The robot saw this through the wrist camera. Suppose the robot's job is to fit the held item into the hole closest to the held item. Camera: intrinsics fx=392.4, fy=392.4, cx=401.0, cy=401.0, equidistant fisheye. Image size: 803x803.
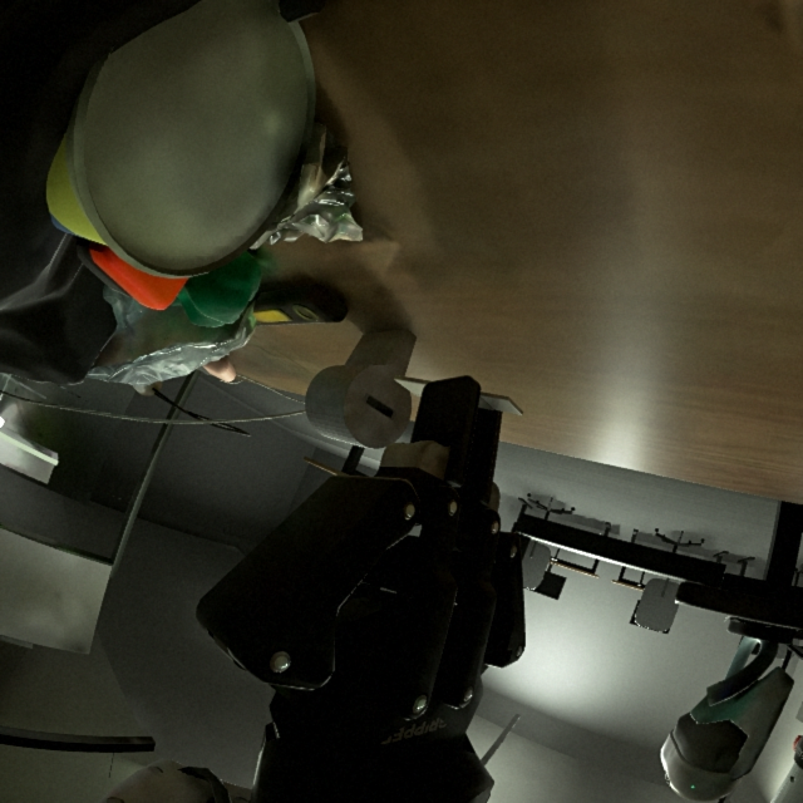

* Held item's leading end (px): (405, 385)
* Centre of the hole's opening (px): (380, 407)
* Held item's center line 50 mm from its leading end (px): (502, 404)
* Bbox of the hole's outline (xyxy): [365, 395, 393, 418]
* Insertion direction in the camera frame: [-0.64, -0.06, 0.77]
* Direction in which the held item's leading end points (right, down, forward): [-0.65, -0.16, 0.75]
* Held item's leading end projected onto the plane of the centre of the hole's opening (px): (371, 383)

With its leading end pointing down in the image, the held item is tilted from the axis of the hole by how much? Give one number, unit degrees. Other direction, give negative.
-5.5

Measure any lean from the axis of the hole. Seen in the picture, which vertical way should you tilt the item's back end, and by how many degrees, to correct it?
Up, 5.5°

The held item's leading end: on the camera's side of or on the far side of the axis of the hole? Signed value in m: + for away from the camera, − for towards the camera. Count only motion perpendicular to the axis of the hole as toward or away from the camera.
-0.0065

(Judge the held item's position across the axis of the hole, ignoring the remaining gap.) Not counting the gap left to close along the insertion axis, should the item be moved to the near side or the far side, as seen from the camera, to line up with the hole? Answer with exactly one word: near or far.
far

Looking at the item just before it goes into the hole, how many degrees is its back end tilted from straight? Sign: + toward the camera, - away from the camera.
-1.6°

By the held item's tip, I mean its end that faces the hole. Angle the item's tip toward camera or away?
away

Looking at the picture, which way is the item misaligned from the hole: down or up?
Up

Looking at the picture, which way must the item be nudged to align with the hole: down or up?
Down

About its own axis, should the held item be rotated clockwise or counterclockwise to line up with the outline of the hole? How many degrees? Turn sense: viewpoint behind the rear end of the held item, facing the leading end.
Clockwise, 0.3 deg
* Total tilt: 5.7 deg
